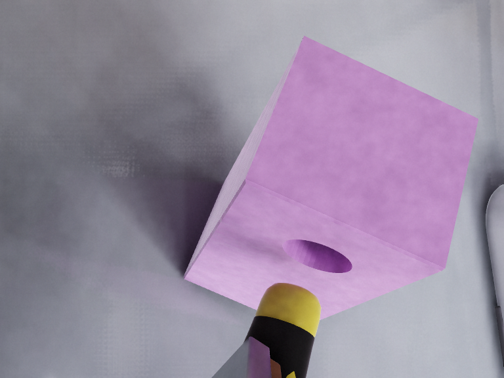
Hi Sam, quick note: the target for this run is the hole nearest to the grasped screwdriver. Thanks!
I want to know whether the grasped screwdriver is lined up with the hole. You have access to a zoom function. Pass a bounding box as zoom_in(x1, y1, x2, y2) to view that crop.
zoom_in(220, 190, 400, 370)
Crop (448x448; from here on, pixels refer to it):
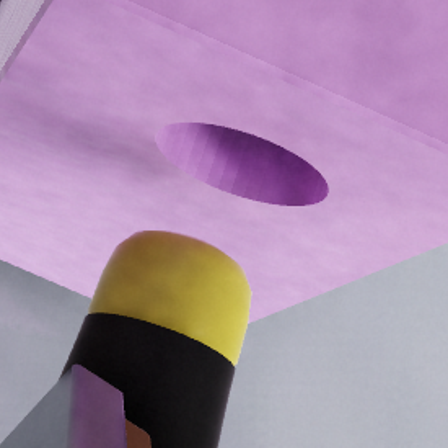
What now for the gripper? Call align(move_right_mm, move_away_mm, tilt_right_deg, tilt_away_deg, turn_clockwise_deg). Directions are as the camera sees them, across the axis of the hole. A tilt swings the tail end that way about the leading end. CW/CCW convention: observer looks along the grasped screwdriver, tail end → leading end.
align(1.9, -7.3, -1, 0, 0)
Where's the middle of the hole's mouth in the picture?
(240, 165)
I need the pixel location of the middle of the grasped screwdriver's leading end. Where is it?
(191, 245)
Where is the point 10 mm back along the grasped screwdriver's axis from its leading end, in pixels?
(156, 352)
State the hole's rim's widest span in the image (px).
181
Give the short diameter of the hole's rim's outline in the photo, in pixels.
63
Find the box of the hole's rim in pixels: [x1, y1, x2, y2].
[156, 122, 328, 205]
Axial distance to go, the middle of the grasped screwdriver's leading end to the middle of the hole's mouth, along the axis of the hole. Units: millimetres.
5.9 mm
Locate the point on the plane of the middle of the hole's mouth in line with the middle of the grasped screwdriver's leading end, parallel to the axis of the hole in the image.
(211, 185)
